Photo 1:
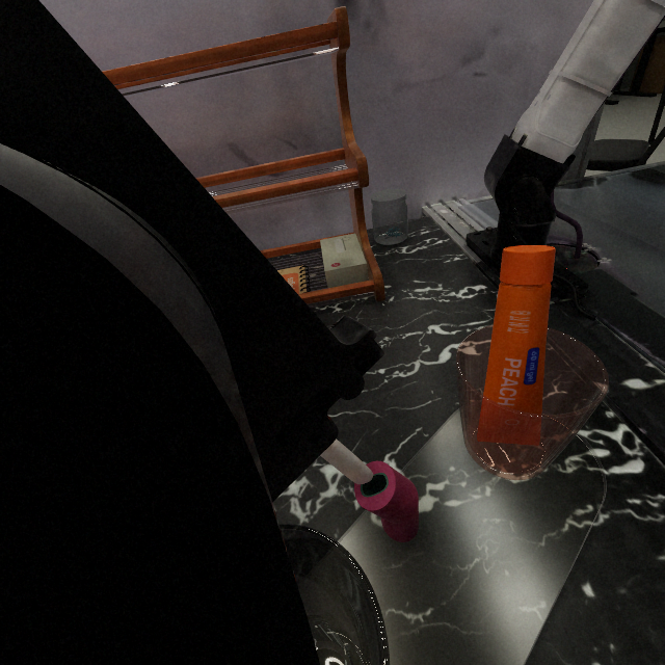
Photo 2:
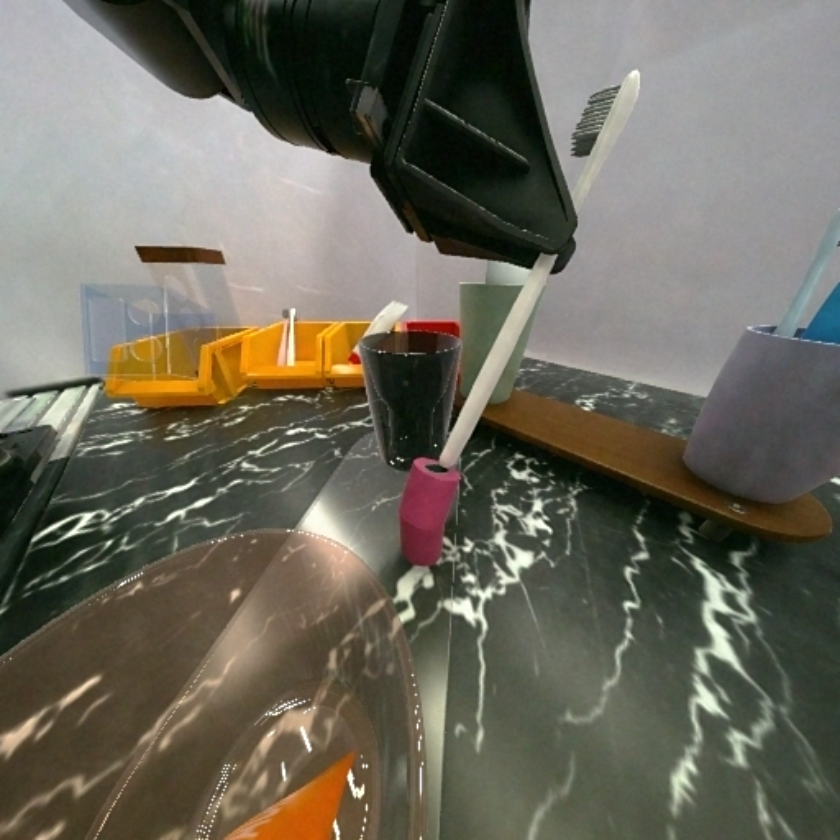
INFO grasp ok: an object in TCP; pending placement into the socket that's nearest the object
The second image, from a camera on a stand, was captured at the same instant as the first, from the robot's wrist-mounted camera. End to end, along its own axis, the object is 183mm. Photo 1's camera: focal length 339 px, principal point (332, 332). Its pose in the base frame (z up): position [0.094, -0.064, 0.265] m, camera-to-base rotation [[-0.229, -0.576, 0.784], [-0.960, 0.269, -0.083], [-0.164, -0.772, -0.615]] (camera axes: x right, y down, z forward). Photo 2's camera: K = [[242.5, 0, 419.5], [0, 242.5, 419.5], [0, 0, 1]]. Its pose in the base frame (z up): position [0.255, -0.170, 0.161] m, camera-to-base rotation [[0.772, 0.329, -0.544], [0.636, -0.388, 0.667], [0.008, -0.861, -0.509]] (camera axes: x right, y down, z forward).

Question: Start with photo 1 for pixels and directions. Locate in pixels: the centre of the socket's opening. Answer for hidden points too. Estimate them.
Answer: (374, 484)
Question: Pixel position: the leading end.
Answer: (367, 480)
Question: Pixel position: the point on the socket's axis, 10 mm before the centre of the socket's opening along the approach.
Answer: (365, 479)
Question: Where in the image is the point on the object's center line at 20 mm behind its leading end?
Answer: (349, 464)
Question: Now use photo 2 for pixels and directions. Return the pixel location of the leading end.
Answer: (444, 466)
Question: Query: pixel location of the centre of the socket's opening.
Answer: (437, 468)
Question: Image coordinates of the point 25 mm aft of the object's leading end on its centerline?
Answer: (463, 429)
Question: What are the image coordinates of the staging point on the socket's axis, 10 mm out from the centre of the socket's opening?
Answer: (442, 452)
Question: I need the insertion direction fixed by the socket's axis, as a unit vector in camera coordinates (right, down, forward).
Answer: [-0.29, 0.94, 0.16]
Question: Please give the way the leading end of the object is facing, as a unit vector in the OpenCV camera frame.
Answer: [-0.38, 0.89, 0.25]
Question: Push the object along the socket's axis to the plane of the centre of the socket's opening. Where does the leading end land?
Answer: (443, 470)
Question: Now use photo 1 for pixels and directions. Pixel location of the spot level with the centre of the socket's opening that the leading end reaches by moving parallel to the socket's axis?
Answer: (369, 481)
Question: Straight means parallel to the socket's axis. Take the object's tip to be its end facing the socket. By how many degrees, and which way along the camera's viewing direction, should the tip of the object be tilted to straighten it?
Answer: 6° away from the camera
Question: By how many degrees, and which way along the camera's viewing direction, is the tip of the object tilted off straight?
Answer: 6° toward the camera
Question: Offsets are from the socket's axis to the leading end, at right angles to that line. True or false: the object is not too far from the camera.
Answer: False
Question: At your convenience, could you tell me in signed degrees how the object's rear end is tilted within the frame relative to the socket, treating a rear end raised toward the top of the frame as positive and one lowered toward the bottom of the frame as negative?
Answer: +6°
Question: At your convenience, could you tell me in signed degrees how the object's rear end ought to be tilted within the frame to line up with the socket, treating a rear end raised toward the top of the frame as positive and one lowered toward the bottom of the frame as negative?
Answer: -6°
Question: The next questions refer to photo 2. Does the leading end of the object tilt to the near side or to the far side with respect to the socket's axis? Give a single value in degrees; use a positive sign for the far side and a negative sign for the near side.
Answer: 5
